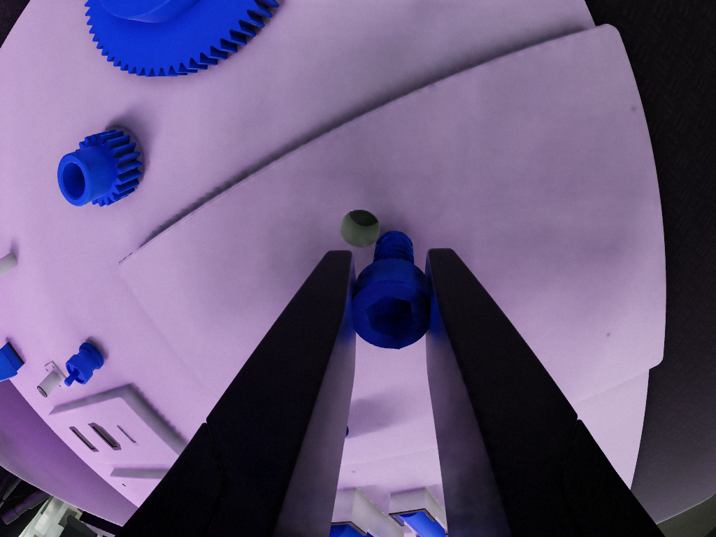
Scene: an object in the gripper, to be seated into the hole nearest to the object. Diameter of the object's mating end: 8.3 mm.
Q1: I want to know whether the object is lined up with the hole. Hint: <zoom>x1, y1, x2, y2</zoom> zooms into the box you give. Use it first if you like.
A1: <zoom>290, 170, 470, 350</zoom>
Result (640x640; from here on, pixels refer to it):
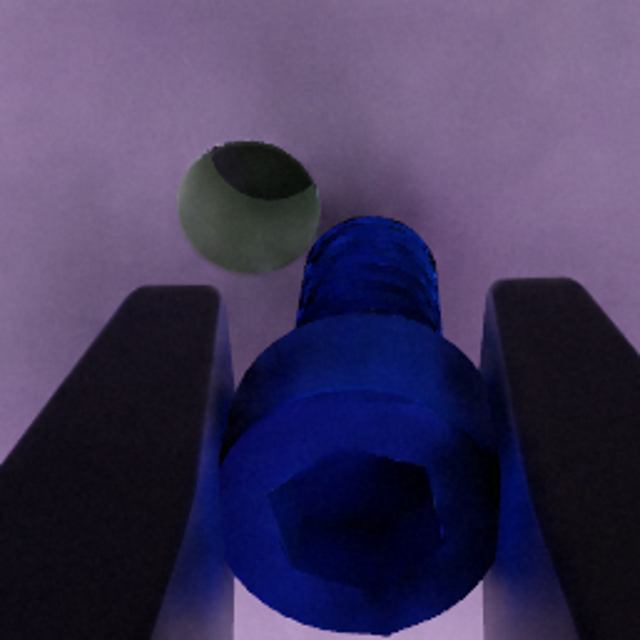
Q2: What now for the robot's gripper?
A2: Move the object 0.8 cm left and 0.2 cm toward the camera. Then push it straight in.
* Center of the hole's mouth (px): (248, 209)
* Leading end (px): (370, 275)
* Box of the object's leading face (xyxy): [304, 212, 436, 334]
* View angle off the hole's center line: 21°
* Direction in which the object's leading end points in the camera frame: [0.12, -0.44, 0.89]
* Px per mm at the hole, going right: 15.6
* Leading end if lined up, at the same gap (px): (242, 226)
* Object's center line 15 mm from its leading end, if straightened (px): (363, 389)
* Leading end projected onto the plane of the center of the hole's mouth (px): (371, 256)
